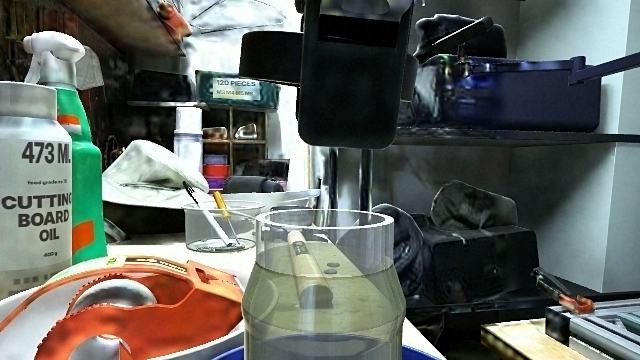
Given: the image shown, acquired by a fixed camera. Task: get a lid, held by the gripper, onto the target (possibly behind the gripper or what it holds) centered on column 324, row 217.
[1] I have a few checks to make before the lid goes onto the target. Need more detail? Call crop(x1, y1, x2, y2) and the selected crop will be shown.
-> crop(160, 0, 480, 320)
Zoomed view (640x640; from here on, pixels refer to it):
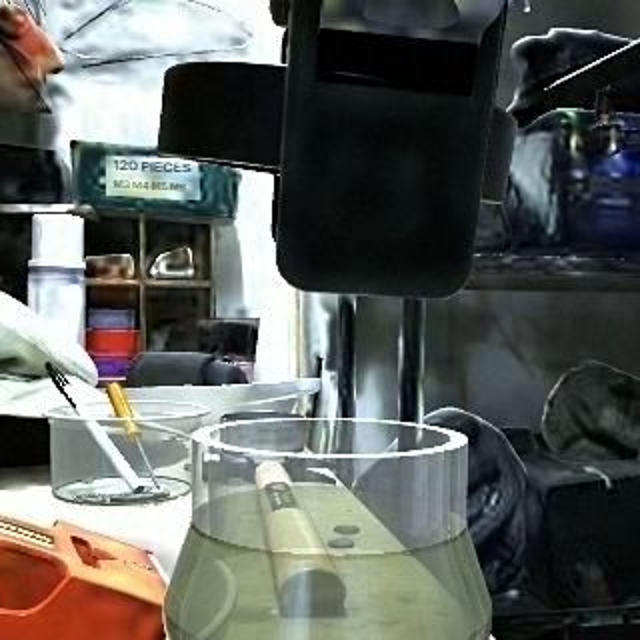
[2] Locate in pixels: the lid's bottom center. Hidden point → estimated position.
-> [330, 179]
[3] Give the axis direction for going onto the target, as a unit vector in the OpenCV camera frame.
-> [-0.01, 1.00, 0.04]
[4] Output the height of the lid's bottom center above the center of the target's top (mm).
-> 37
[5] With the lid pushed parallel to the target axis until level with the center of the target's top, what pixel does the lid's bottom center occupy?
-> [326, 434]
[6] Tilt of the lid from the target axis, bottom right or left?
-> left
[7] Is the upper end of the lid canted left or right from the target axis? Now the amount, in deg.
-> 7° right
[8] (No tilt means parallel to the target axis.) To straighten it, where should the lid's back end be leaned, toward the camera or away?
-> It should be leaned away from the camera.
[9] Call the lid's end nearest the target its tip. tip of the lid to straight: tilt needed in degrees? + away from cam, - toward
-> -10°
